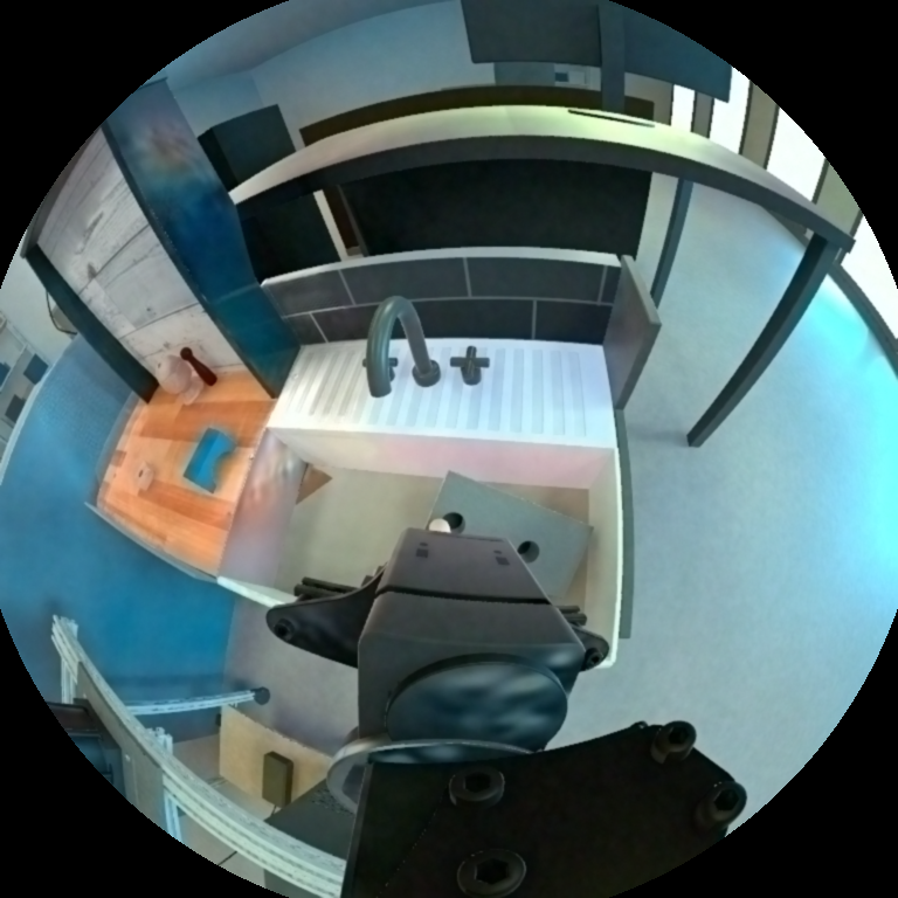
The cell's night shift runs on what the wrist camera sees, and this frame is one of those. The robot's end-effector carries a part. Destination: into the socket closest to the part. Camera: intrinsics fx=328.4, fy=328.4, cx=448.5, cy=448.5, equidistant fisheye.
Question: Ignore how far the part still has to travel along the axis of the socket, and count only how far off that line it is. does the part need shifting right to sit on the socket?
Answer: yes

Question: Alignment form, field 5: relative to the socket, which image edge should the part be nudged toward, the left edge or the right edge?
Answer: Right edge

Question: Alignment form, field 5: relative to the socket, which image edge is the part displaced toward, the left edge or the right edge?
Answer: Left edge

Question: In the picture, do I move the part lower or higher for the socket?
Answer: Move it higher in the picture.
